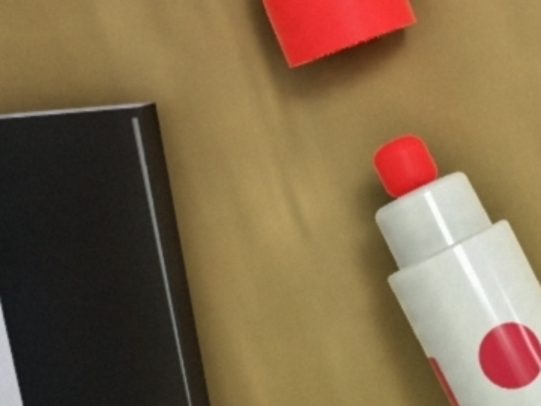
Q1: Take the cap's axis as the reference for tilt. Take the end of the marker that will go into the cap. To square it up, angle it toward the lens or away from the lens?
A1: Toward the lens
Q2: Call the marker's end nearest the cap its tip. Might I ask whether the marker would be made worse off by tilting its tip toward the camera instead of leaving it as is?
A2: No
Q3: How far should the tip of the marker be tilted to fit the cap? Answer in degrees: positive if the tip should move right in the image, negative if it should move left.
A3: +5°
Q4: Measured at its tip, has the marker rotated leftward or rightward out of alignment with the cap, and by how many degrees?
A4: Leftward, 5°
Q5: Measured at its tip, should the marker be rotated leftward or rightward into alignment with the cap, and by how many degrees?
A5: Rightward, 5°
